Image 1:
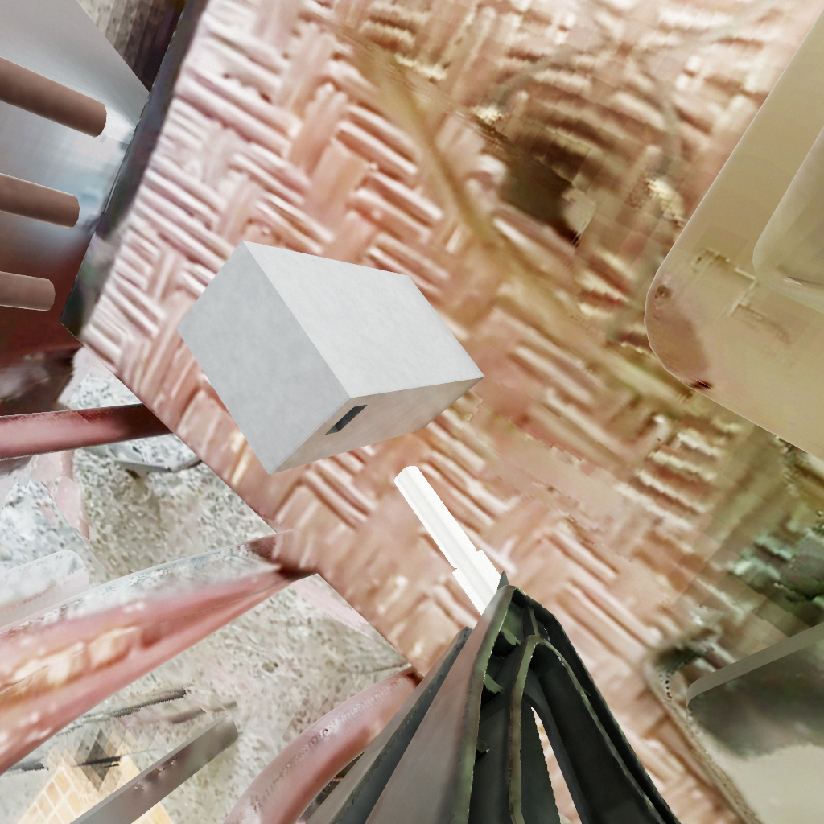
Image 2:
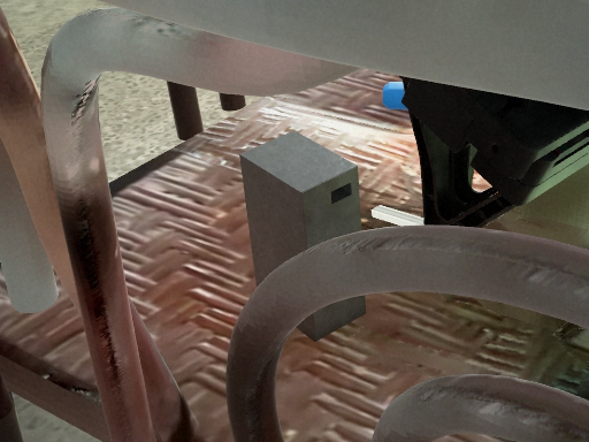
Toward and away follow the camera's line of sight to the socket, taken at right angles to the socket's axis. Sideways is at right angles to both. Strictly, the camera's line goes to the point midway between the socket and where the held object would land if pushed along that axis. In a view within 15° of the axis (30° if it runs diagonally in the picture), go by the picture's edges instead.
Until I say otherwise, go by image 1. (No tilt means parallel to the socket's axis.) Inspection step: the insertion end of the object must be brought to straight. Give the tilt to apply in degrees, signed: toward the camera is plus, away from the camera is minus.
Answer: 10.3°
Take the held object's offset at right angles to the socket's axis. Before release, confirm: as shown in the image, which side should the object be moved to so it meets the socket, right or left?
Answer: Left
